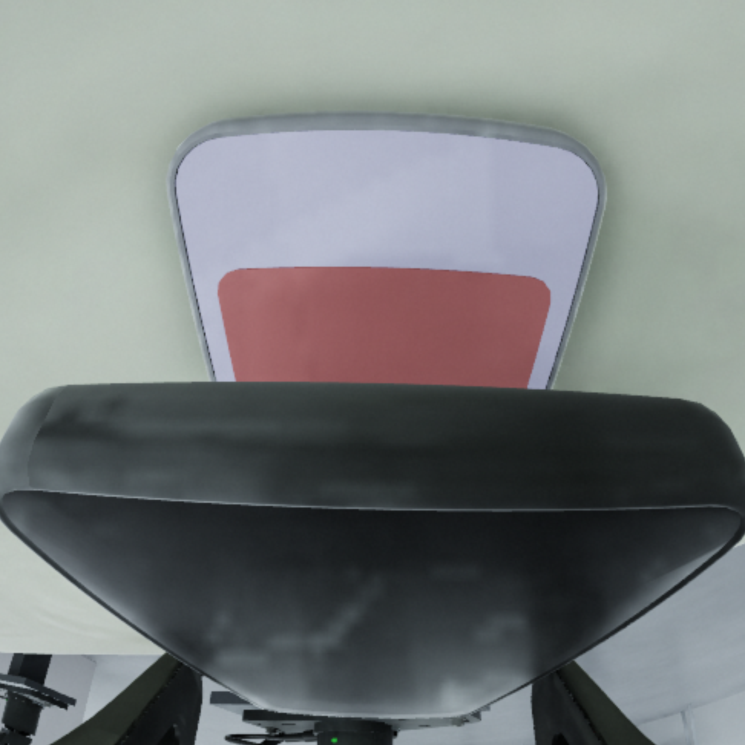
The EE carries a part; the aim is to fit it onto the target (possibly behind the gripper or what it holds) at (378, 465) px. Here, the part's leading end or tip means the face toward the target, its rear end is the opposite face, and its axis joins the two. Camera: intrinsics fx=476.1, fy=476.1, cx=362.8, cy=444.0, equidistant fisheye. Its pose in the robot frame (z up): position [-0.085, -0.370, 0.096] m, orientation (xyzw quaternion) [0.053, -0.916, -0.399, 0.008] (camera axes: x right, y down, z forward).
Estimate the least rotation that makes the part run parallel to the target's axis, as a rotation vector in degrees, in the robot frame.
[5, 0, 0]
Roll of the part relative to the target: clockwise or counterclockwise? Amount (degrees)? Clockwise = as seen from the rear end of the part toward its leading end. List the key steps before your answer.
Across its leading end, its midline runs from [202, 627] to [534, 636]
Matched to the target, that would run from [202, 627] to [534, 636]
So it's rolled about 0°
Answer: 0 degrees
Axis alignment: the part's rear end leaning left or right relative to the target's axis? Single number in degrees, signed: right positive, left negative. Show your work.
Leading end at [368, 639]
10 mm back along its center line: [366, 683]
If it were straight, that would be at [366, 683]
The difference has a component of 0.3 px left
At about 4.8 px/mm, that's 0.3 / 4.8 = 0.1 mm
Its rear end leans asin(0.1 / 10) = 1° that way, so its leading end points right
Answer: -1
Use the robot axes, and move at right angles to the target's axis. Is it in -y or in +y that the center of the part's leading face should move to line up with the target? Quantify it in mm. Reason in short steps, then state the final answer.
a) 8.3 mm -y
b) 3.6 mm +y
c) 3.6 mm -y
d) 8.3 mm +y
Move right ≈ 1.8 mm, along [-0.99, -0.11, 0.00]
Move away from the camera ≈ -8.2 mm, along [-0.11, 0.99, 0.00]
y: 1.8 × -0.11 + -8.2 × 0.99 = -8.3 mm
Answer: a
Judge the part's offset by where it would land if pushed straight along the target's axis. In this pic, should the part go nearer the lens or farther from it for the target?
Nearer
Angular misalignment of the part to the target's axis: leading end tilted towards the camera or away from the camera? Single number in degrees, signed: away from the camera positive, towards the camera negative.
-5
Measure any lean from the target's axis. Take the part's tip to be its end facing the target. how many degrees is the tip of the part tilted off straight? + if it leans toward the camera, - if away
+5°
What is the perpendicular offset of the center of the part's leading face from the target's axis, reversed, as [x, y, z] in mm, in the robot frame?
[-0.8, -8.4, 0.0]
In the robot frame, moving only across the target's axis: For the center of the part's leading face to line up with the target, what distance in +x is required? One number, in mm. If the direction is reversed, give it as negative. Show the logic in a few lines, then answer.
Move right ≈ 1.8 mm, along [-0.99, -0.11, 0.00]
Move away from the camera ≈ -8.2 mm, along [-0.11, 0.99, 0.00]
x: 1.8 × -0.99 + -8.2 × -0.11 = -0.9 mm
Answer: -0.9
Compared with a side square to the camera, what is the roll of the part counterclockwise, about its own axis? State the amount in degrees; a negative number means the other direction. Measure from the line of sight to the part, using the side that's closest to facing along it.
0
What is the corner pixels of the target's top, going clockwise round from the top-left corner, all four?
[152, 134], [622, 148], [470, 600], [274, 595]
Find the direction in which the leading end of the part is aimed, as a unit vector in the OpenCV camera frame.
[0.03, -0.79, 0.61]
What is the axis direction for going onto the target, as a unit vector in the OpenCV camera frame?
[0.03, -0.73, 0.68]
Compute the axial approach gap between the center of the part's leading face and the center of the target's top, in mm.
42.7 mm
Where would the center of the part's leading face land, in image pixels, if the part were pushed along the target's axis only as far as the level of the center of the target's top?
[371, 485]
